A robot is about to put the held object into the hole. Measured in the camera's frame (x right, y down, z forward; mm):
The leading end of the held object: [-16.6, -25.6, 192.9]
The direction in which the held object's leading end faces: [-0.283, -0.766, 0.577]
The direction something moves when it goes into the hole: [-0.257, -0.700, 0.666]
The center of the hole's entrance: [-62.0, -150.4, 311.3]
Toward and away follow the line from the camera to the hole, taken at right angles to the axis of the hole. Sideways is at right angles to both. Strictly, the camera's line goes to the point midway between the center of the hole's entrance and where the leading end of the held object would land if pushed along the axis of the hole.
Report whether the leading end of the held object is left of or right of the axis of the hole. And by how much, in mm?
left, 0.4 mm
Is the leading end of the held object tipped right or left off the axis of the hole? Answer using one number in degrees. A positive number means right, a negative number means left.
0
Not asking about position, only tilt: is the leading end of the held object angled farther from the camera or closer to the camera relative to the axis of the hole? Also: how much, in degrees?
closer, 7°
